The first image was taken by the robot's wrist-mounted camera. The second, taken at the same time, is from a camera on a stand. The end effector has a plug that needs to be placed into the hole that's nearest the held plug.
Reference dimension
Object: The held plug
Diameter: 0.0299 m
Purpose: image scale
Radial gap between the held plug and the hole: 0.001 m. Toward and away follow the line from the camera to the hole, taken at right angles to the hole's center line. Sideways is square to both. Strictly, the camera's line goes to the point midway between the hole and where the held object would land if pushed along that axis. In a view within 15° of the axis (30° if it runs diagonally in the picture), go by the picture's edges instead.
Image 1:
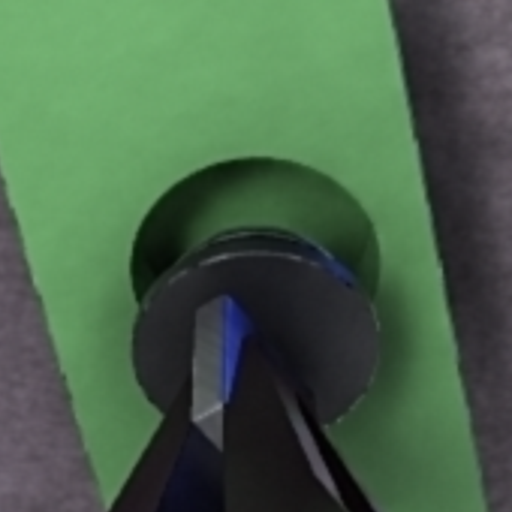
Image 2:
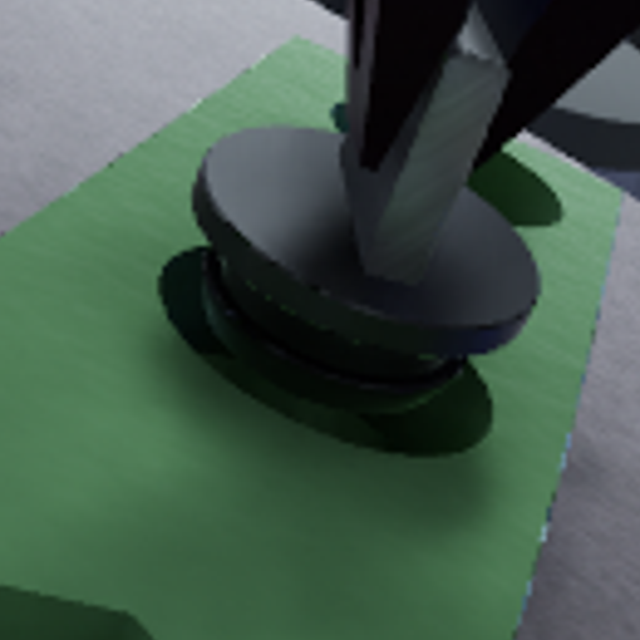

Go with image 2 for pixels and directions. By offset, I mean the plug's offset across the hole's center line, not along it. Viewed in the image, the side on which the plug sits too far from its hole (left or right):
Left
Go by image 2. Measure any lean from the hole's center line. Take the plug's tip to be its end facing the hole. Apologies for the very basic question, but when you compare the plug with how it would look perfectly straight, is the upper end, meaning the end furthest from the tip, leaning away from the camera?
No
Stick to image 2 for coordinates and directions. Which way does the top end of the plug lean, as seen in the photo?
Left
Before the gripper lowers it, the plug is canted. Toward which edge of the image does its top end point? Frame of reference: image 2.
Left
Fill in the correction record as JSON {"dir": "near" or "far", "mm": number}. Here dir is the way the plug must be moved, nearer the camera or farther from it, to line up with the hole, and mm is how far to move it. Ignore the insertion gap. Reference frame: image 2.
{"dir": "far", "mm": 2.4}
